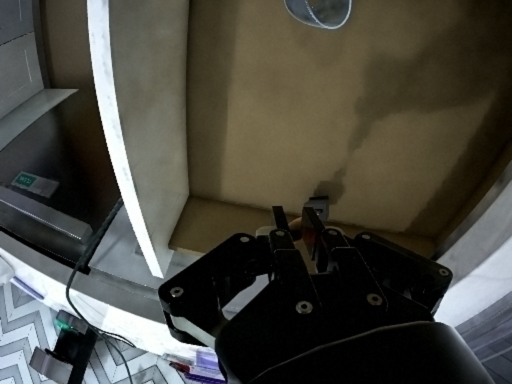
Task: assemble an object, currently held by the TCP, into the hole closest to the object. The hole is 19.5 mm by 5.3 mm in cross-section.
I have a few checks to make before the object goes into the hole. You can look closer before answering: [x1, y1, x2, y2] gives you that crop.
[280, 150, 380, 250]
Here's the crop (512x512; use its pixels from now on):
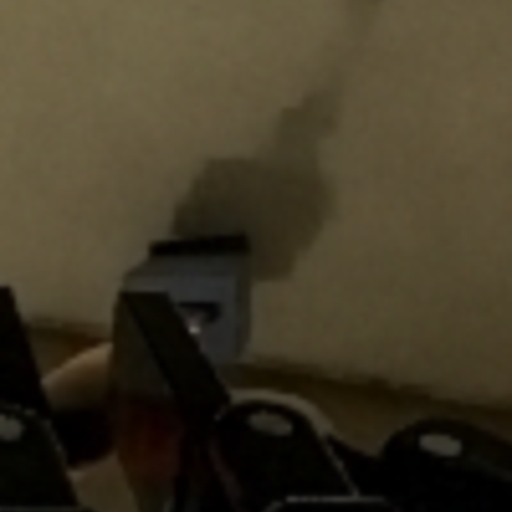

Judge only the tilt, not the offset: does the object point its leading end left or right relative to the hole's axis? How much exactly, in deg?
1 degree right

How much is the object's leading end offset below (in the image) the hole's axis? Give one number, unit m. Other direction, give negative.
-0.001

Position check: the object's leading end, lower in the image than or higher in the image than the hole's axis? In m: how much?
0.001 m higher

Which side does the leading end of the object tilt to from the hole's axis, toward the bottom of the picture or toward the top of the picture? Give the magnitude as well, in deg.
0 degrees

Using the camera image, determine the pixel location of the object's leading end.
[178, 315]

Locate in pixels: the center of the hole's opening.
[181, 313]

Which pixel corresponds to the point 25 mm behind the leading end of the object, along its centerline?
[164, 330]

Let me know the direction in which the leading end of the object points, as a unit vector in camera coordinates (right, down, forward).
[0.36, -0.06, 0.93]

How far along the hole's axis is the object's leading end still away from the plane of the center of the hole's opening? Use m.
Hard to tell from nearly end-on: probably 0.000 to 0.025 m. A side view would settle it.

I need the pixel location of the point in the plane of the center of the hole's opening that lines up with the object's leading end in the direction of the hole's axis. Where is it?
[184, 308]
